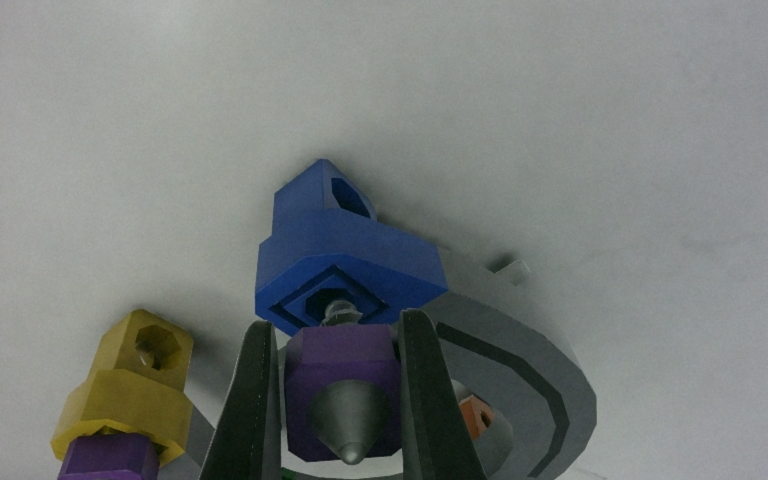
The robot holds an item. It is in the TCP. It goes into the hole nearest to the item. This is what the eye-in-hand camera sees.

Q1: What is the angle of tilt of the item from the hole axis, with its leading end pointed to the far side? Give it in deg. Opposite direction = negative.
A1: 17
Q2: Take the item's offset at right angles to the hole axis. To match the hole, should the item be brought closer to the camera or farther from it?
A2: Farther
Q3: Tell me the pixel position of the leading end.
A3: (340, 307)
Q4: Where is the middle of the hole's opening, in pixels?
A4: (331, 308)
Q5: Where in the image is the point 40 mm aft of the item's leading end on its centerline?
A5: (351, 440)
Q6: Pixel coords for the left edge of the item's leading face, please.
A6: (326, 308)
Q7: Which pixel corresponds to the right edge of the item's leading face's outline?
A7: (354, 306)
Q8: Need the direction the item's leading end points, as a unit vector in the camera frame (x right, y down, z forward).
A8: [-0.12, -0.41, 0.91]
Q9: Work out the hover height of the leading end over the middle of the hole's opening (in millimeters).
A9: 2 mm
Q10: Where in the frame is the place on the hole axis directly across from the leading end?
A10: (331, 314)
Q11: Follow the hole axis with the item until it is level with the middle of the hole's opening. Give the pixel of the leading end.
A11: (339, 301)
